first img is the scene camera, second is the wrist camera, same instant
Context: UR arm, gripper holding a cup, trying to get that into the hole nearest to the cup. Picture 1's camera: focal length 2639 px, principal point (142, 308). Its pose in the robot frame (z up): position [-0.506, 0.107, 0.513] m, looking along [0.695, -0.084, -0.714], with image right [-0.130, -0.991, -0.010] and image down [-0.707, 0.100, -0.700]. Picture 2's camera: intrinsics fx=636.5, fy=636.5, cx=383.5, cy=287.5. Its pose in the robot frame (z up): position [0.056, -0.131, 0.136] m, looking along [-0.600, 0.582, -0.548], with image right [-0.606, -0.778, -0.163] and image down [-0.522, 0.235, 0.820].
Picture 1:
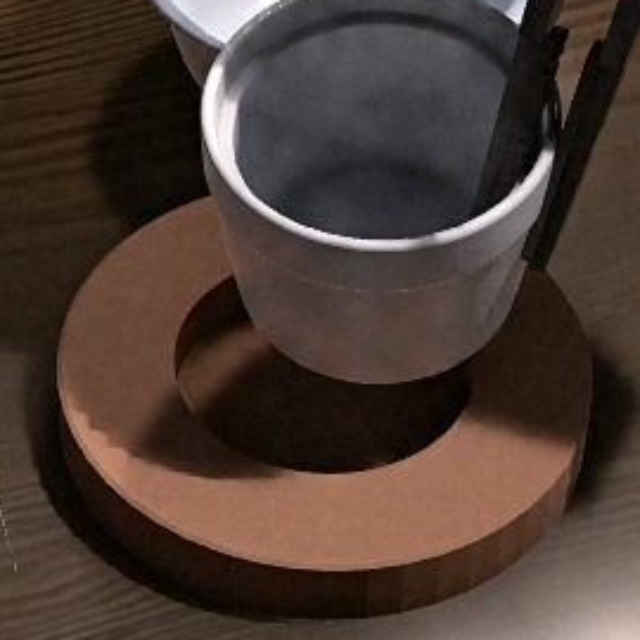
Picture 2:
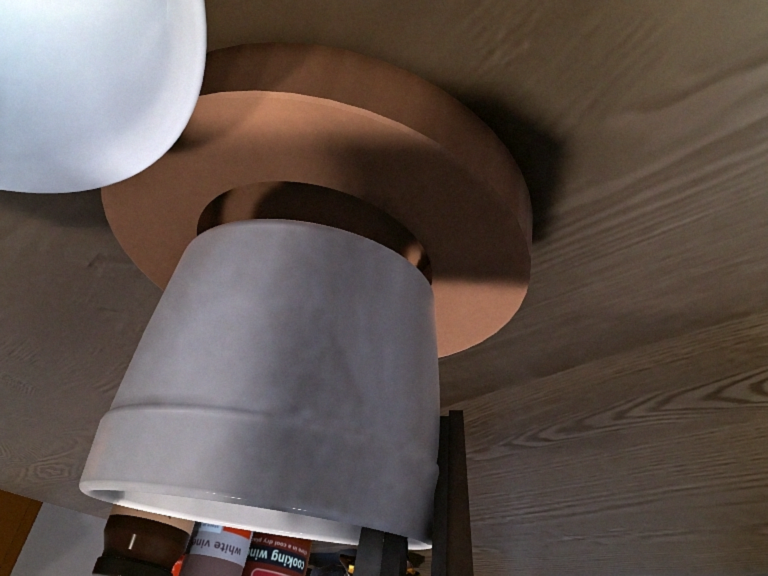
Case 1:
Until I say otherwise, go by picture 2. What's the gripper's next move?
Swing the cup's rear end 4° left and 8° towards the camera, pivoting on its leading end. Shift the cup 19 mm away from the camera. Then slide it straight in.
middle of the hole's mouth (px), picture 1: (324, 359)
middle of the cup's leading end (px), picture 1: (377, 274)
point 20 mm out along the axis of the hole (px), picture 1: (327, 305)
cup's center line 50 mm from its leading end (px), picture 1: (379, 149)
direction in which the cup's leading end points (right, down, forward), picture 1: [0.06, 0.59, 0.80]
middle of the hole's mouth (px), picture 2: (314, 264)
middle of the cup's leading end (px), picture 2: (311, 280)
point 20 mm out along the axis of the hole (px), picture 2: (299, 316)
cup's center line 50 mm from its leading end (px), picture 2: (275, 457)
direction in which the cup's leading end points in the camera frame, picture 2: [0.13, -0.90, 0.42]
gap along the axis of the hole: 18 mm
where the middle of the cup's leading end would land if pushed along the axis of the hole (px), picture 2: (325, 232)
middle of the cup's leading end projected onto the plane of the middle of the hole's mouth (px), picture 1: (373, 323)
